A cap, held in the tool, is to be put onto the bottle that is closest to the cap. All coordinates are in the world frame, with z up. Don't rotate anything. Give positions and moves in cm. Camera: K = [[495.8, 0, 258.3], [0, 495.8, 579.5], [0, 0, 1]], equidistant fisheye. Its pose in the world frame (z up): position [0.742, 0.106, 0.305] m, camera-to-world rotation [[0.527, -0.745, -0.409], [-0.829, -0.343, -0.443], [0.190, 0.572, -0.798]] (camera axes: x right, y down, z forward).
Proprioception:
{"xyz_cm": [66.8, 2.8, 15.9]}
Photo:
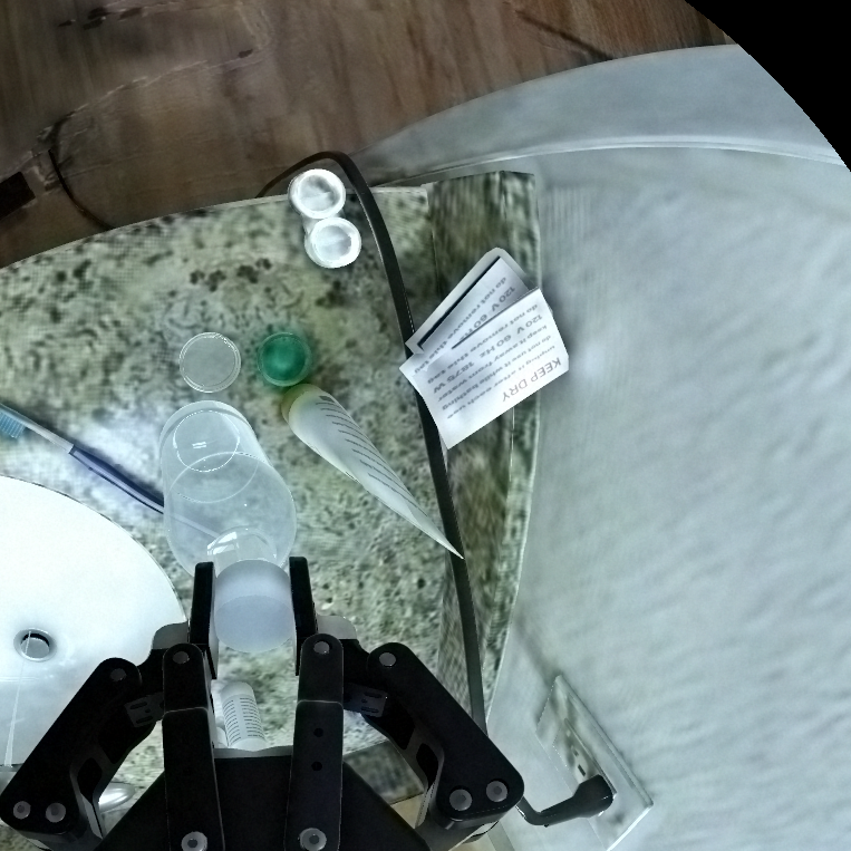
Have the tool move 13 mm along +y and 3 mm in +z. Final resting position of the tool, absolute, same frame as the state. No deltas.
[66.8, 4.1, 16.2]
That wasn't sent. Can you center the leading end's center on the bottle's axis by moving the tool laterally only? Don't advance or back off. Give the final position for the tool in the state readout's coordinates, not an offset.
[66.8, 2.8, 15.9]
